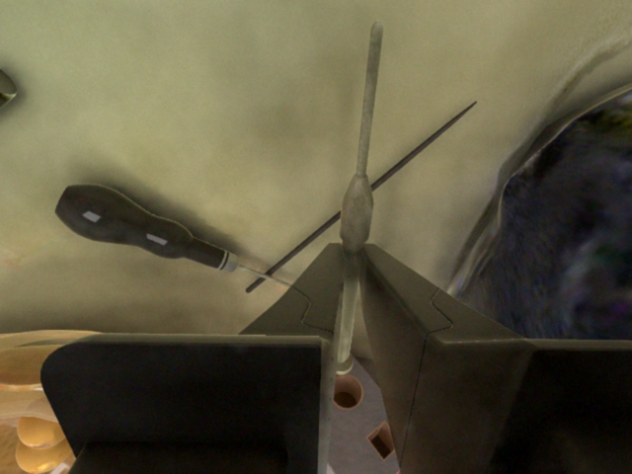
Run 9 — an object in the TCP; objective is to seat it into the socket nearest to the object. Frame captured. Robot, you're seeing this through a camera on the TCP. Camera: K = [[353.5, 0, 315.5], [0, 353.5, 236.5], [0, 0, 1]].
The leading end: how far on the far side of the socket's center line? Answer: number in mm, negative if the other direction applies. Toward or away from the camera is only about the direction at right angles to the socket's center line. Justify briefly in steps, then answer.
Leading end at (339, 364), socket at (346, 391)
Gap along the axis ≈ 28.4 mm
Pushed straight in, it lands at (337, 386)
Its miss has a component of 3.1 px farther from the camera
Scale that way ≈ 2.2 px/mm
Offset = 3.1 / 2.2 = 1.4 mm
=> +1.4

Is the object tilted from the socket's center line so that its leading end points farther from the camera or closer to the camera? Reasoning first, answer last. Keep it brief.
Leading end at (339, 364)
50 mm back along its center line: (348, 283)
If it were straight, that would be at (346, 305)
The difference has a component of 23.3 px farther from the camera
At about 2.79 px/mm, that's 23.3 / 2.79 = 8.4 mm
Its tail end leans asin(8.4 / 50) = 10° that way, so its leading end points closer to the camera
=> closer

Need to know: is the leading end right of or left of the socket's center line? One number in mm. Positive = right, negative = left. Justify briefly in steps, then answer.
Leading end at (339, 364), socket at (346, 391)
Gap along the axis ≈ 28.4 mm
Pushed straight in, it lands at (337, 386)
Its miss has a component of 9.9 px left
Scale that way ≈ 2.15 px/mm
Offset = 9.9 / 2.15 = 4.6 mm
=> -4.6

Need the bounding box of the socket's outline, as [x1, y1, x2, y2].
[331, 375, 361, 408]

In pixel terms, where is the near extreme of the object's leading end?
(337, 376)

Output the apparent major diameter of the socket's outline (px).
32 px

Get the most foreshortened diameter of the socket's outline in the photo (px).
30 px

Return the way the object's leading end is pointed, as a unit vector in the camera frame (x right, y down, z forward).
[-0.01, 0.76, 0.65]
